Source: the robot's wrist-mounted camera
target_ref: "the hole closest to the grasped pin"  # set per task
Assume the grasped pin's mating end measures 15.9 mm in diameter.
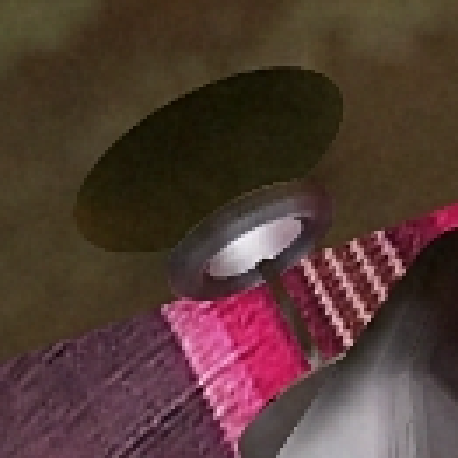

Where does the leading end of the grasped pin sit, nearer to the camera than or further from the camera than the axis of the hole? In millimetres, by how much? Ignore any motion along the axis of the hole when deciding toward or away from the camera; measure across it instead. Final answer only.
further, 8.1 mm
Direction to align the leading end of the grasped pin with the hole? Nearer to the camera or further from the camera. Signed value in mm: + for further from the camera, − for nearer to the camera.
-8.1
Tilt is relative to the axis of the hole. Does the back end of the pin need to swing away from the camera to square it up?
No
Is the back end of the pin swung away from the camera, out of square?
Yes
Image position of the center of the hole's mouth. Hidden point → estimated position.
(210, 162)
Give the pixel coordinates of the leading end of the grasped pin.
(239, 220)
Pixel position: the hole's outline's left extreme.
(79, 233)
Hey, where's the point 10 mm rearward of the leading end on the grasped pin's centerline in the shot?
(308, 344)
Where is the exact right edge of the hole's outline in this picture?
(340, 92)
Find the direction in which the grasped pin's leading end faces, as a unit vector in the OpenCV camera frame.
[-0.46, -0.80, 0.39]
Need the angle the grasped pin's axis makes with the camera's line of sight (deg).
70 deg
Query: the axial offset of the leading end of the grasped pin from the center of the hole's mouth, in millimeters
0.7 mm
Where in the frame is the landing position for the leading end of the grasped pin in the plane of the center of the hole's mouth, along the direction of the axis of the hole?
(235, 212)
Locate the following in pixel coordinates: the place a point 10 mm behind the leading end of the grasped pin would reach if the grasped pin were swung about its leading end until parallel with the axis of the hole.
(304, 340)
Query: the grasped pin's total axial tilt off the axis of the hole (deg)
7 deg
